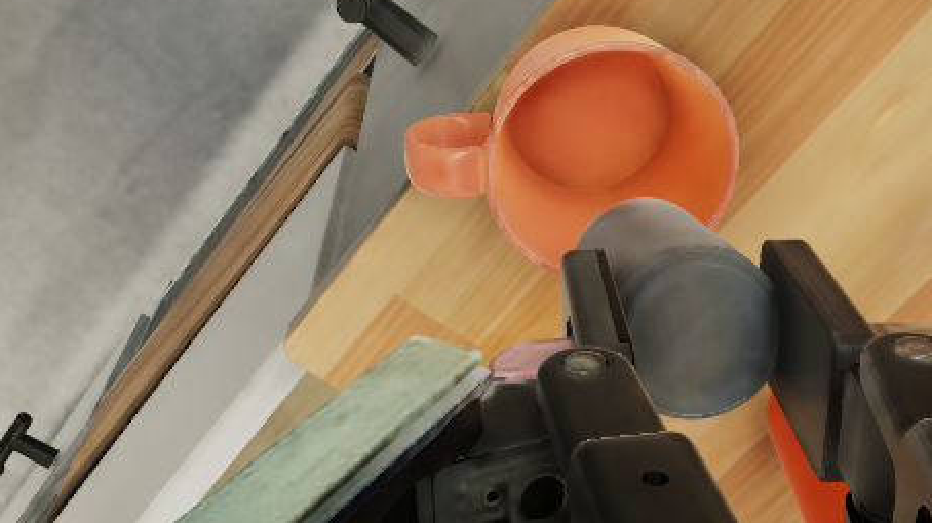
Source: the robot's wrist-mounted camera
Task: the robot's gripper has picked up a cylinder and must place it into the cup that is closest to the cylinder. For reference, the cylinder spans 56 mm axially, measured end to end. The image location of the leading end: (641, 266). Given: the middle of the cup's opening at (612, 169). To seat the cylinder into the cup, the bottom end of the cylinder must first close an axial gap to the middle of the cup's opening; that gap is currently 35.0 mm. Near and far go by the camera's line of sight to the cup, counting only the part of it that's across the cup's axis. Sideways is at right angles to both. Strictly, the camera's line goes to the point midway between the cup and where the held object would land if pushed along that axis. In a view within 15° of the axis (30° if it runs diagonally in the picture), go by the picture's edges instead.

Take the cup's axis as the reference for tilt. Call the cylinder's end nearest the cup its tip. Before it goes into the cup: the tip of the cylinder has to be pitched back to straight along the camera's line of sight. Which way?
Toward the lens
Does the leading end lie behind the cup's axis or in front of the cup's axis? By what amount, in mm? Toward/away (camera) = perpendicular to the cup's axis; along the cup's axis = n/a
7 mm behind
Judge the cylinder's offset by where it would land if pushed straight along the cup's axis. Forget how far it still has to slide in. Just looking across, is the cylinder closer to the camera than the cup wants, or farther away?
farther away
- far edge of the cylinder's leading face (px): (668, 328)
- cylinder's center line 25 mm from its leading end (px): (663, 294)
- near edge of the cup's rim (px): (567, 61)
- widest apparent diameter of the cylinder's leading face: 142 px
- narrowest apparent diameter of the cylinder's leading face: 135 px
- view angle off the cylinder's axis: 15°
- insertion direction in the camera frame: [-0.05, -0.45, 0.89]
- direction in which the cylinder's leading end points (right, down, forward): [-0.01, -0.20, 0.98]
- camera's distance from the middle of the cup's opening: 24.2 cm
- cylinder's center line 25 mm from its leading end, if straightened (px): (666, 329)
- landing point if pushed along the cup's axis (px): (614, 198)
